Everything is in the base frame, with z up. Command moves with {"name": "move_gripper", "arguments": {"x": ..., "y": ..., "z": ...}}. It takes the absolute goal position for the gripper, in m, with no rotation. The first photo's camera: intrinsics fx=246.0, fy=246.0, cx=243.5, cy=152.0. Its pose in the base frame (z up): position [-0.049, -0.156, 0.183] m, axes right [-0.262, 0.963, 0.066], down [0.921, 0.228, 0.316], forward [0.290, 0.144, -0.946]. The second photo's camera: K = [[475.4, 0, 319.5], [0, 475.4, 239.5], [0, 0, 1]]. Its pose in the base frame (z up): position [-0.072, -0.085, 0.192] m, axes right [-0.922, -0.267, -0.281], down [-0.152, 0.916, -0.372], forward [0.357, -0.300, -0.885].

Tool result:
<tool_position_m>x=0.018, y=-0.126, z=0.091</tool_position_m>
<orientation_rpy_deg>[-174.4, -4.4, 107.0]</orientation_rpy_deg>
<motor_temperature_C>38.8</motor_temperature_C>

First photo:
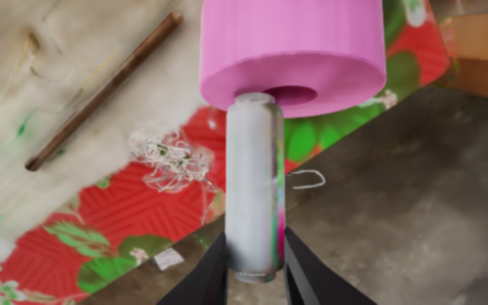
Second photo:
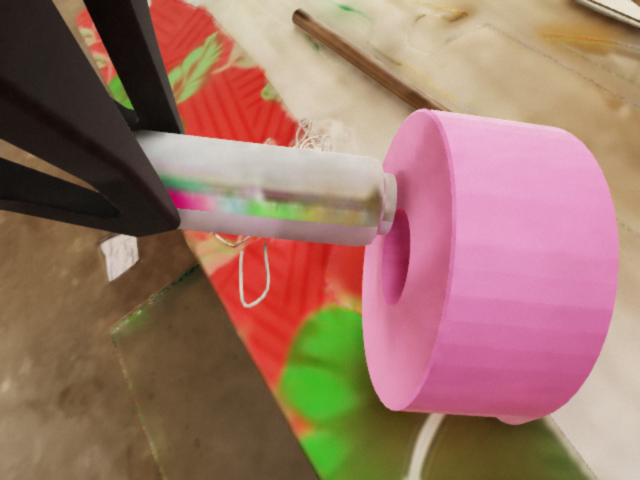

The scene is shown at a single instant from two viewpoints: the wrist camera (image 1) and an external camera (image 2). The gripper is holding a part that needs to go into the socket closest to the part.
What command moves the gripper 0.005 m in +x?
{"name": "move_gripper", "arguments": {"x": 0.023, "y": -0.126, "z": 0.091}}
